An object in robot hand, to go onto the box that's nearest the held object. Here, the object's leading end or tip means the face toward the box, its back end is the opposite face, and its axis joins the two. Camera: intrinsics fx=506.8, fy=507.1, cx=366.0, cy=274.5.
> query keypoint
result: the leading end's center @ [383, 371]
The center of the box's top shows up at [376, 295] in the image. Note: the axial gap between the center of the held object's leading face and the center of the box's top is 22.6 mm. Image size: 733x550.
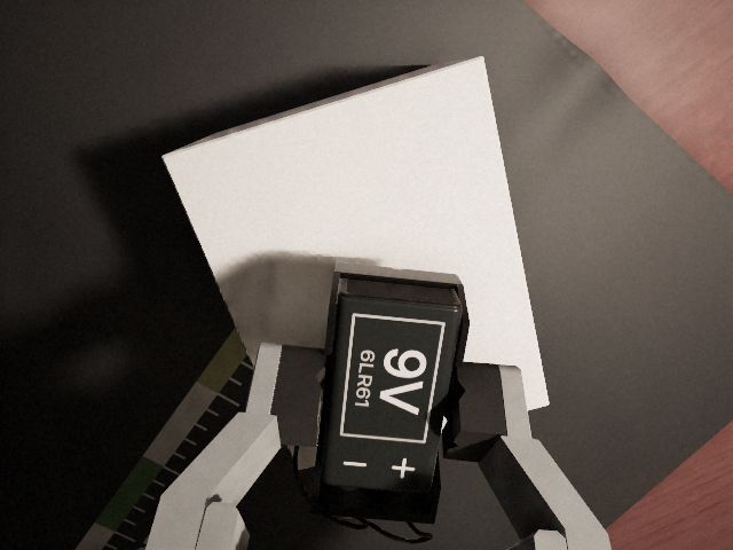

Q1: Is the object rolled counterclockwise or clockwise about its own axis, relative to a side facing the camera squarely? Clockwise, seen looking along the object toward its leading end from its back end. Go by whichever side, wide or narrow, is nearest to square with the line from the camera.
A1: Clockwise
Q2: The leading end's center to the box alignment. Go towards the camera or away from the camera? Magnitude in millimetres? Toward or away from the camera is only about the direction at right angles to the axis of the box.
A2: 11.1 mm towards
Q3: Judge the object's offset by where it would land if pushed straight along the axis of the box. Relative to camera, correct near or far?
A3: Near
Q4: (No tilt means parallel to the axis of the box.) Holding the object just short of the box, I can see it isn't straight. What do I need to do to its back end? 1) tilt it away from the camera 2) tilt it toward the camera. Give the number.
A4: 1
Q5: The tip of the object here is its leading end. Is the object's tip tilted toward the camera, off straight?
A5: No.
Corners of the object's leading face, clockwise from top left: [336, 261], [457, 273], [424, 467], [318, 457]
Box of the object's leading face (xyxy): [318, 261, 457, 467]
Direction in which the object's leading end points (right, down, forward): [0.00, -0.30, 0.95]
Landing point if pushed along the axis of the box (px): [378, 329]
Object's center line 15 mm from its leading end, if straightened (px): [387, 407]
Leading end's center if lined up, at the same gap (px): [381, 331]
